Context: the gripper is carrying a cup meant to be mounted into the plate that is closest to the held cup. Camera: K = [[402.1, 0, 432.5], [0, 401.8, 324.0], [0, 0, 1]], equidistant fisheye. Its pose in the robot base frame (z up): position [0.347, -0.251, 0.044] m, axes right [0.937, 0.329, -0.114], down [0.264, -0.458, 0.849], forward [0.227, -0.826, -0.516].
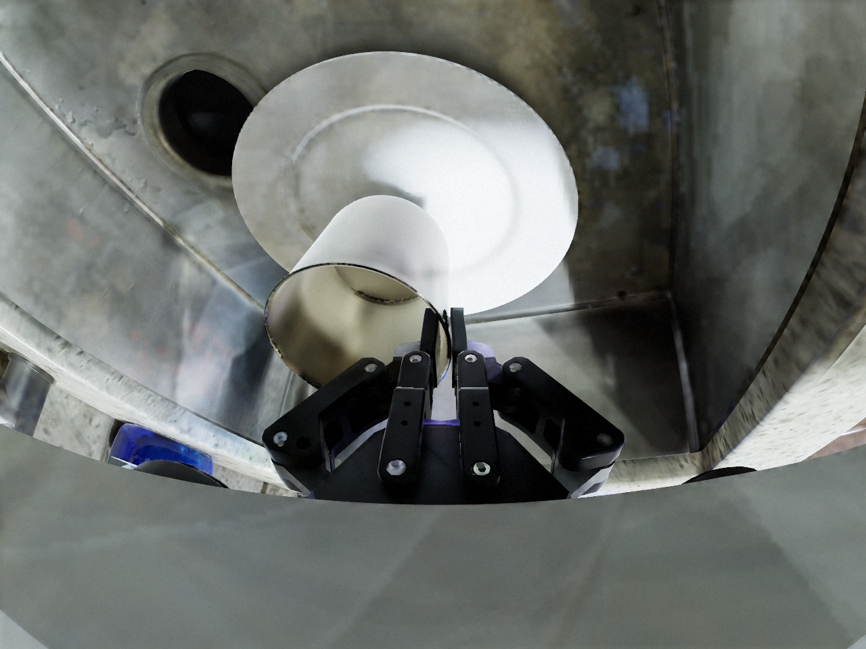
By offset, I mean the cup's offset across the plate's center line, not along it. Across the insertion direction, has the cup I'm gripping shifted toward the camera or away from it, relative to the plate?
It has shifted away from the camera.
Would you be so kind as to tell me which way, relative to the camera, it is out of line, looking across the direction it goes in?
Away from the camera
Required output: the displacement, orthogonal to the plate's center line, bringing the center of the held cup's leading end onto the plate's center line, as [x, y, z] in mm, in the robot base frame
[-1.2, 13.4, 0.0]
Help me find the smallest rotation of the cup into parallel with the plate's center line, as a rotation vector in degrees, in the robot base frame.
[16, 2, 0]
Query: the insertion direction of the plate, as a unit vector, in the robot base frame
[0.00, 0.00, -1.00]
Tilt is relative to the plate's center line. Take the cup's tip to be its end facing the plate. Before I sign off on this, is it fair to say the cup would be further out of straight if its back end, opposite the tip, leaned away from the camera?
No
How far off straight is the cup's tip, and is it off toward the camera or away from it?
16.0°, away from the camera
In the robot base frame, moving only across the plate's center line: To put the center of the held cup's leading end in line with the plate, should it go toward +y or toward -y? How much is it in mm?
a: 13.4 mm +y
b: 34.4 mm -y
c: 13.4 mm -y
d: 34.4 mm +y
a
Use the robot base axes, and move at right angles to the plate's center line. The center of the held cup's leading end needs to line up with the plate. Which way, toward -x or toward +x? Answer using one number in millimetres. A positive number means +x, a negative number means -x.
-1.2
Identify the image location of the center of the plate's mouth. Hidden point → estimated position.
[394, 223]
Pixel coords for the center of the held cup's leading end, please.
[387, 251]
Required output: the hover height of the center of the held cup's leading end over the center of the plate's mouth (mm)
12.6 mm
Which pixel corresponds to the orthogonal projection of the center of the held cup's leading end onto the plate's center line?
[390, 237]
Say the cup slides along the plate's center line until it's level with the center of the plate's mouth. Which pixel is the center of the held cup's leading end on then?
[390, 237]
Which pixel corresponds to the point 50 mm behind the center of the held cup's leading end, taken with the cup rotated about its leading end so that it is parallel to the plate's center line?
[371, 317]
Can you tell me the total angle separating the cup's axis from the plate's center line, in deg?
16.0 deg
